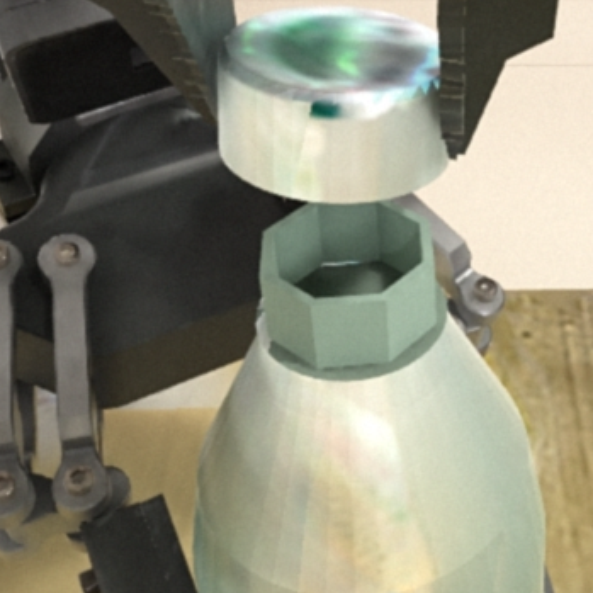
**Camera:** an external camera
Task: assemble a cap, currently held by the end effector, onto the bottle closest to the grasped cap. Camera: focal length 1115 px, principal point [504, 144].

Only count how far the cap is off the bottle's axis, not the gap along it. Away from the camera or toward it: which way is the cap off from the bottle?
away
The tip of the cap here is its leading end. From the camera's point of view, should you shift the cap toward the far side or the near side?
The near side
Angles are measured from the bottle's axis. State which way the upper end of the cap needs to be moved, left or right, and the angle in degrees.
Left, 6 degrees
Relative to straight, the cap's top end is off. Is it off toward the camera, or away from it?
away
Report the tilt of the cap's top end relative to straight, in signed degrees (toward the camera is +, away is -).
-6°
